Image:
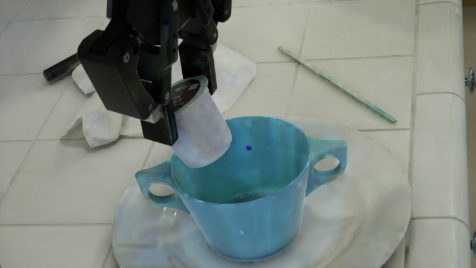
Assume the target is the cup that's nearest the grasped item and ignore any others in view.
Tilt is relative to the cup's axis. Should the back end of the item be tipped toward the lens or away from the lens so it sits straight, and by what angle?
Toward the lens, 8.9°
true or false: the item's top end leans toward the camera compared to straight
false
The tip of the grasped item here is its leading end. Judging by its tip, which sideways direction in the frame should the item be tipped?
Left
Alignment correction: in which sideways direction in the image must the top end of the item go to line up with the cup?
Right
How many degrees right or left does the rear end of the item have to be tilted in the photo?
19.6° right.
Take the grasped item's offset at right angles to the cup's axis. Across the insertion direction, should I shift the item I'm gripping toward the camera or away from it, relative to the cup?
I should shift it toward the camera.
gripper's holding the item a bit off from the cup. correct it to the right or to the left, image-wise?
to the right
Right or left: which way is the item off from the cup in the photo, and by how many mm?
Left, 18.3 mm
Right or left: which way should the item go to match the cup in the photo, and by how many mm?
Right, 18.3 mm
